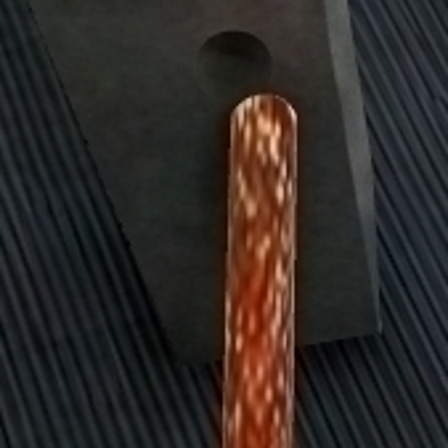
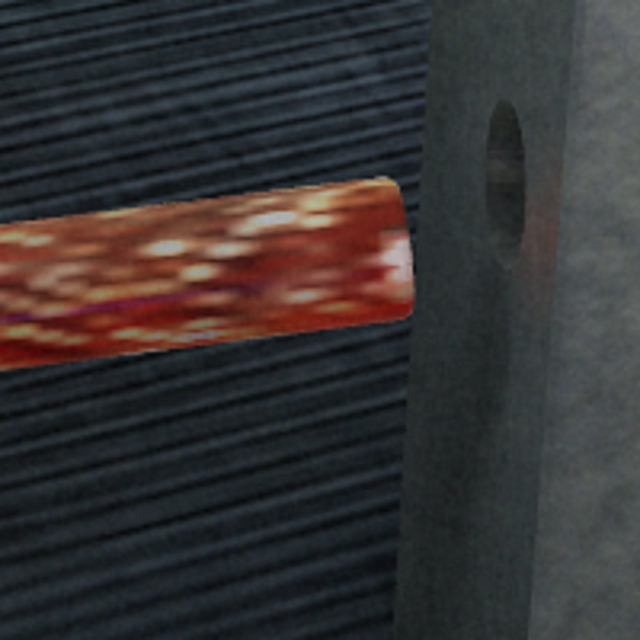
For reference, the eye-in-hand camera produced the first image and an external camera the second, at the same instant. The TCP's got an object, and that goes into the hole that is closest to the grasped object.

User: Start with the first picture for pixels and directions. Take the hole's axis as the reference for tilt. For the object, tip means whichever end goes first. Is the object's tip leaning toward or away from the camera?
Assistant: It's leaning toward the camera.

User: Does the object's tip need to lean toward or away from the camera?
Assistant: It needs to lean away from the camera.

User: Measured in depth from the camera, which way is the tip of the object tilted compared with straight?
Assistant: Toward the camera

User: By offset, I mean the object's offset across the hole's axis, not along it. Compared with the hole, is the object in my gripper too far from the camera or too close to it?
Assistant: It's too far from the camera.

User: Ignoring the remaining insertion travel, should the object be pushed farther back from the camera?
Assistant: No.

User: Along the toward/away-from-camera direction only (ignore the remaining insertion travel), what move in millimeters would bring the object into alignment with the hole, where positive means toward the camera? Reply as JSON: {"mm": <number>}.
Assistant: {"mm": 1.8}

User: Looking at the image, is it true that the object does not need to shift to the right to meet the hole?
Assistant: Yes

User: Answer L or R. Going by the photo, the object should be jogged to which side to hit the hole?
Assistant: L

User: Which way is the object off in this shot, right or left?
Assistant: It's off to the right.
